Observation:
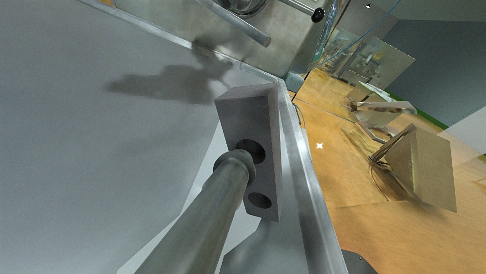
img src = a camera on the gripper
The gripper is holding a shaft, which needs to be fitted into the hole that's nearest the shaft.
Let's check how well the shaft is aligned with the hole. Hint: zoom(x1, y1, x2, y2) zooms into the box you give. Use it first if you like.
zoom(120, 70, 320, 270)
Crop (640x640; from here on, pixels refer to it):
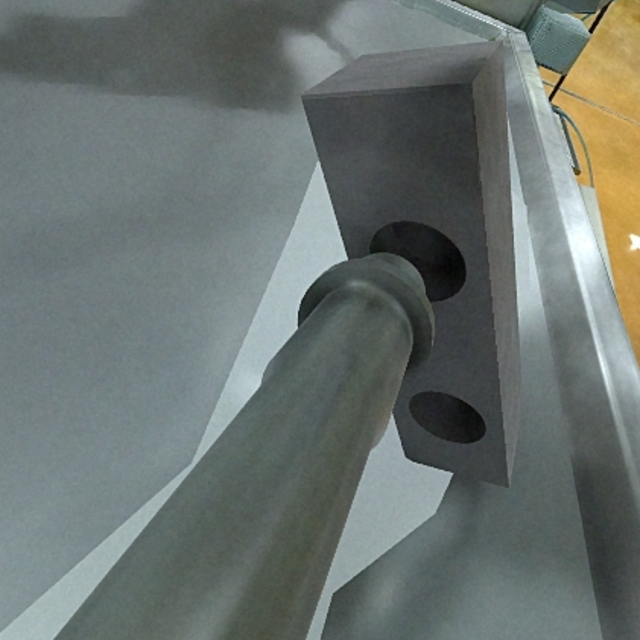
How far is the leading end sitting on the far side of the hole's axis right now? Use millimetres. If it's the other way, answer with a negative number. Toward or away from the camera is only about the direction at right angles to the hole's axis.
-6
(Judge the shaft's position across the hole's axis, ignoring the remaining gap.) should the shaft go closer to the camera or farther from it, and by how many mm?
farther from the camera, 6 mm
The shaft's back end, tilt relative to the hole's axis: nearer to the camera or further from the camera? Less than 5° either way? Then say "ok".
Nearer
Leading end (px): (386, 290)
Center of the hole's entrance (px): (416, 263)
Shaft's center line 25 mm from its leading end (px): (360, 336)
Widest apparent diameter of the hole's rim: 102 px
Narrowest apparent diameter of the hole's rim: 73 px
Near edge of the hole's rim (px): (435, 228)
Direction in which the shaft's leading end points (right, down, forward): [0.20, -0.23, 0.95]
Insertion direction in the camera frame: [0.36, -0.53, 0.77]
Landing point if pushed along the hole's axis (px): (411, 244)
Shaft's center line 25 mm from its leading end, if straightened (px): (344, 365)
